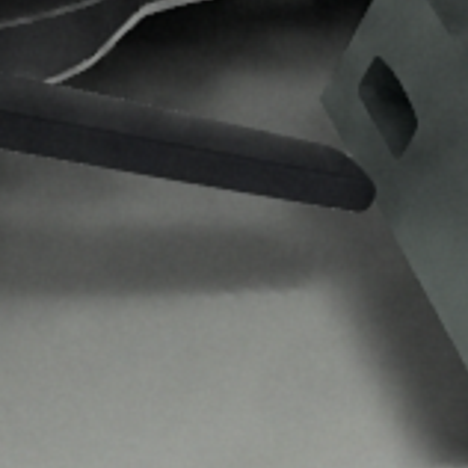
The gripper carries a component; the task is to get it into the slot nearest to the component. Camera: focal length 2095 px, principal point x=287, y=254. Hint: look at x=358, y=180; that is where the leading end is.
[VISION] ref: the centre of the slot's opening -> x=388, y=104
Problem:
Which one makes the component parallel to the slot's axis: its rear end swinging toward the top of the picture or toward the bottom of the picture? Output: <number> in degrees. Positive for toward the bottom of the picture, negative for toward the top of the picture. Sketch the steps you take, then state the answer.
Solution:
Leading end at x=358, y=180
30 mm back along its center line: x=71, y=120
If it were straight, that would be at x=72, y=118
The difference has a component of 1.9 px toward the bottom of the picture
At about 11.42 px/mm, that's 1.9 / 11.42 = 0.2 mm
Its rear end leans asin(0.2 / 30) = 0° that way
Answer: 0

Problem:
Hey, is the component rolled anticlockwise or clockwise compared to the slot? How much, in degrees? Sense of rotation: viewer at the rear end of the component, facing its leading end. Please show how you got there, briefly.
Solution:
Across its leading end, its midline runs from x=351, y=198 to x=364, y=162
Matched to the slot, that would run from x=349, y=195 to x=366, y=164
So it's rolled about 14° anticlockwise
Answer: 14° anticlockwise

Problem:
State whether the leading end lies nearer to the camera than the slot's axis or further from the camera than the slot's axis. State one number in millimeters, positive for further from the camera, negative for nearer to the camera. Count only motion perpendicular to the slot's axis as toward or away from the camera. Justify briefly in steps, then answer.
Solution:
Leading end at x=358, y=180, slot at x=388, y=104
Gap along the axis ≈ 0.9 mm
Pushed straight in, it lands at x=366, y=181
Its miss has a component of 4.5 px further from the camera
Scale that way ≈ 5.55 px/mm
Offset = 4.5 / 5.55 = 0.8 mm
Answer: 0.8

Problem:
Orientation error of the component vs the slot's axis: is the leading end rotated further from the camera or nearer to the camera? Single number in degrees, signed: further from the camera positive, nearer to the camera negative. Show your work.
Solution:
Leading end at x=358, y=180
30 mm back along its center line: x=71, y=120
If it were straight, that would be at x=72, y=118
The difference has a component of 0.0 px further from the camera
At about 4.58 px/mm, that's 0.0 / 4.58 = 0.0 mm
Its rear end leans asin(0.0 / 30) = 0° that way
Answer: 0

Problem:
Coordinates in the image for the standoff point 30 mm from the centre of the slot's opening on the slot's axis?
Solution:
x=103, y=36

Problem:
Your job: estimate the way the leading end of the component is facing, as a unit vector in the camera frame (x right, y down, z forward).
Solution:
[0.85, 0.16, 0.50]
